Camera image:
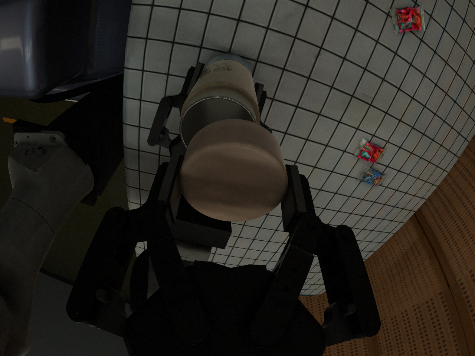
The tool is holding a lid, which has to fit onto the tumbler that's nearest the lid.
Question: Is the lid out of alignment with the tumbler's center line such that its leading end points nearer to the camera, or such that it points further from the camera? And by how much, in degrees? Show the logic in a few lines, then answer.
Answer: If it were straight, the lid would be seen about 36° from end-on
It's seen about 38° from end-on
Its back end leans 38 - 36 = 2° further from the camera, so its leading end points nearer to the camera
Answer: 2° nearer

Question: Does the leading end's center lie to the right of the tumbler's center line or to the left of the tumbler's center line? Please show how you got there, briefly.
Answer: Leading end at (234,161), tumbler at (217,133)
Gap along the axis ≈ 21.6 mm
Pushed straight on, it lands at (234,144)
Its miss has a component of 18.0 px to the right
Scale that way ≈ 1.38 px/mm
Offset = 18.0 / 1.38 = 13.0 mm
Answer: right

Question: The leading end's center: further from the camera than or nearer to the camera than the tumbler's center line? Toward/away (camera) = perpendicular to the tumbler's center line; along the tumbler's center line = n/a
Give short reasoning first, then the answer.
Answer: Leading end at (234,161), tumbler at (217,133)
Gap along the axis ≈ 21.6 mm
Pushed straight on, it lands at (234,144)
Its miss has a component of 9.6 px further from the camera
Scale that way ≈ 1.19 px/mm
Offset = 9.6 / 1.19 = 8.1 mm
Answer: further

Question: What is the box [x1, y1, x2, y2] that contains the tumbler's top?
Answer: [179, 95, 257, 165]

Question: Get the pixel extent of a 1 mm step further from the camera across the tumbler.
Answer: 1.2

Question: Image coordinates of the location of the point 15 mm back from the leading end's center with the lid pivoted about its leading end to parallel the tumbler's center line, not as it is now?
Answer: (233,176)
